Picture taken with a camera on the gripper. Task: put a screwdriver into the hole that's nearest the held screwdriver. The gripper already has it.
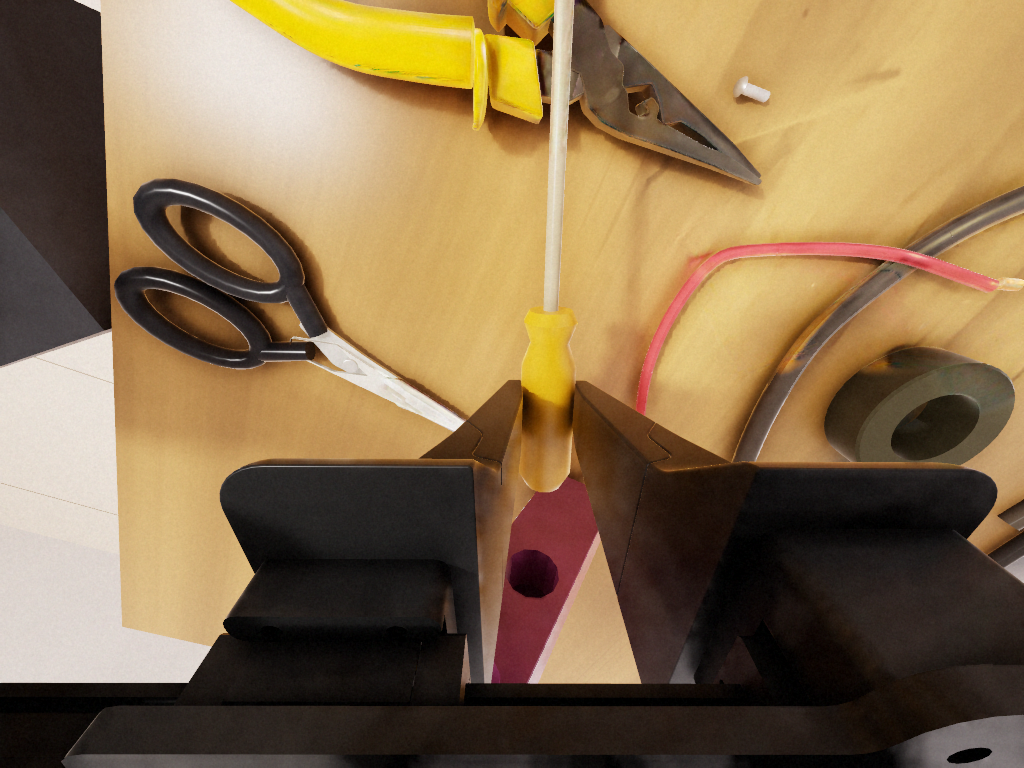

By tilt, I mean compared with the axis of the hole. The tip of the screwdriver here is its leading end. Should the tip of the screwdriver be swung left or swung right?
It should be swung left.
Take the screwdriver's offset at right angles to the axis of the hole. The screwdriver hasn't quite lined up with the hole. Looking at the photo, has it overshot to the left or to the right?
It has overshot to the left.
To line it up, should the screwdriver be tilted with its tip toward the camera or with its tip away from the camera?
Tilt it 2° with its tip away from the camera.
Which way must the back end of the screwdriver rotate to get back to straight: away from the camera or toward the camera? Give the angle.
Toward the camera, 2°
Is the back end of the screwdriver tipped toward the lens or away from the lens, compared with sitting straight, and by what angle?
Away from the lens, 2°
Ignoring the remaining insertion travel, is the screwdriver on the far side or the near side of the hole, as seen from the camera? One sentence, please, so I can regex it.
It is on the far side.
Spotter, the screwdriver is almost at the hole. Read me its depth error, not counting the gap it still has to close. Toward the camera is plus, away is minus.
-7.7 mm
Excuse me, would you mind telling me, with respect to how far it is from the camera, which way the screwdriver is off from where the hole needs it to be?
Too far from the camera
